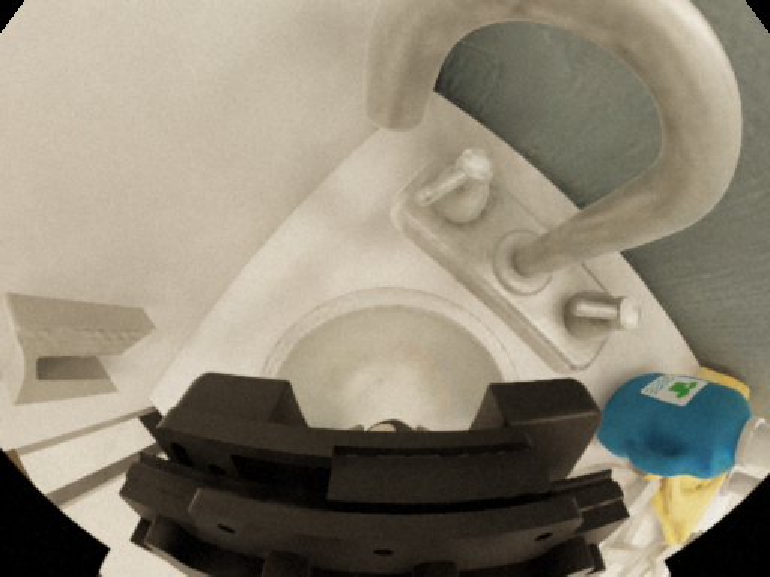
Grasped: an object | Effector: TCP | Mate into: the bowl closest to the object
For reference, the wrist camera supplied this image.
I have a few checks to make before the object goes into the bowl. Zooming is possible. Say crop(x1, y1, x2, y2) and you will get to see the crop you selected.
crop(100, 107, 570, 577)
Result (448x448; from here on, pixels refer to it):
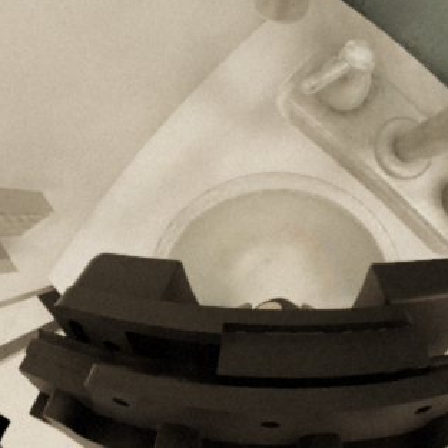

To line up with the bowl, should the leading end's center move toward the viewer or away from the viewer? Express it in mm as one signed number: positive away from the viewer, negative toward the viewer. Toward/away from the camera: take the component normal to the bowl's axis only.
-7

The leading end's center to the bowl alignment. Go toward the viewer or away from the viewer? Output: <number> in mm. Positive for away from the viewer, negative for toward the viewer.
-7

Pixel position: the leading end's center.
x=278, y=321

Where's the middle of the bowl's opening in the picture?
x=275, y=307

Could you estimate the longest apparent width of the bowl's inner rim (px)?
228

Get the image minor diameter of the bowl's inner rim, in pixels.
211

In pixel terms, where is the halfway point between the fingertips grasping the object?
x=276, y=309

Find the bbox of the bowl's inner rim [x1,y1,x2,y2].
[161, 189, 389, 401]

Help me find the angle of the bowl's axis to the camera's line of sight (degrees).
20

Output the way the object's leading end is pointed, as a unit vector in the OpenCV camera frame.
[0.02, -0.03, 1.00]

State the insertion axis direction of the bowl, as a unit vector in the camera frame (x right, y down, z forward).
[0.01, 0.10, 0.99]

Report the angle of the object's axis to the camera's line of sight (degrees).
30

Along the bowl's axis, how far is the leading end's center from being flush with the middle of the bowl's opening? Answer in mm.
Can't tell exactly at this size: roughly 0 to 12 mm. A closer look would settle it.

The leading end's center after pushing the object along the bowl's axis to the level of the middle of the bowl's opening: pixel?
x=278, y=318
